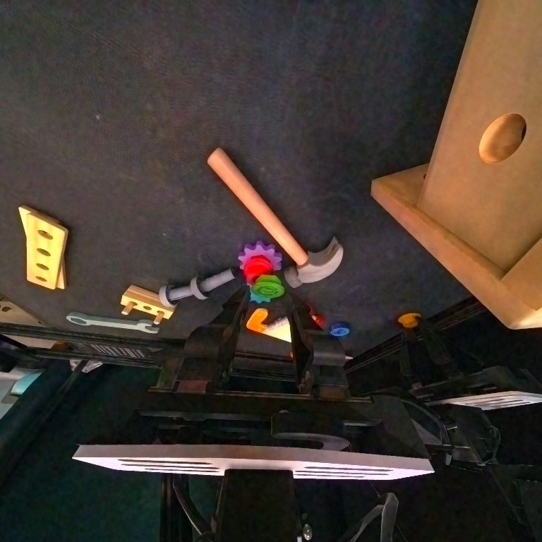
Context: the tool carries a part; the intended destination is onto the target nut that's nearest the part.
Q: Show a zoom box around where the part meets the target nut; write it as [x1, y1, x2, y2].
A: [220, 240, 320, 340]
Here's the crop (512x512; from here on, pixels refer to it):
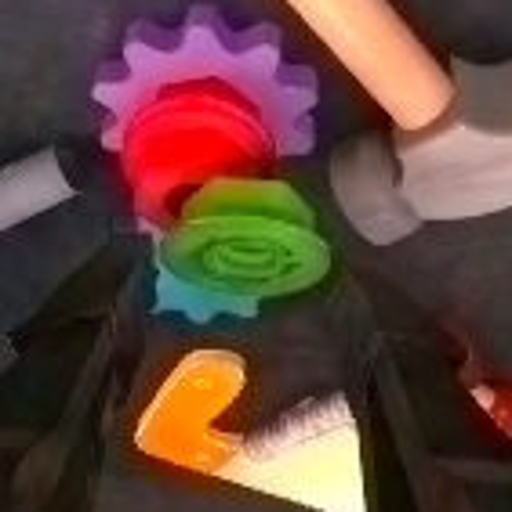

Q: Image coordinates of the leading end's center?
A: (247, 208)

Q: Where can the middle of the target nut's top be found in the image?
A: (193, 205)

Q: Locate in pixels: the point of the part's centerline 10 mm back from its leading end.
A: (244, 251)

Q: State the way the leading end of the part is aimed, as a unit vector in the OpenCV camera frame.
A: [0.04, -0.83, 0.55]

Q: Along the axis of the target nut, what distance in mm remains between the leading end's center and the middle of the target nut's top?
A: 4 mm

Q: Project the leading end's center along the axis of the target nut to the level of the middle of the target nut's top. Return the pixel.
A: (248, 194)

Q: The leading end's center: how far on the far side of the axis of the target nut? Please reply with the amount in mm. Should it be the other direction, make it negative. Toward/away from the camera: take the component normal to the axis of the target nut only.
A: -5

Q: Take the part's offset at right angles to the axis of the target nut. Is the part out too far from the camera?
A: No

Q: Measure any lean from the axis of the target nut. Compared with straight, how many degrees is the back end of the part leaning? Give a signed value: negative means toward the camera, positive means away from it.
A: +11°
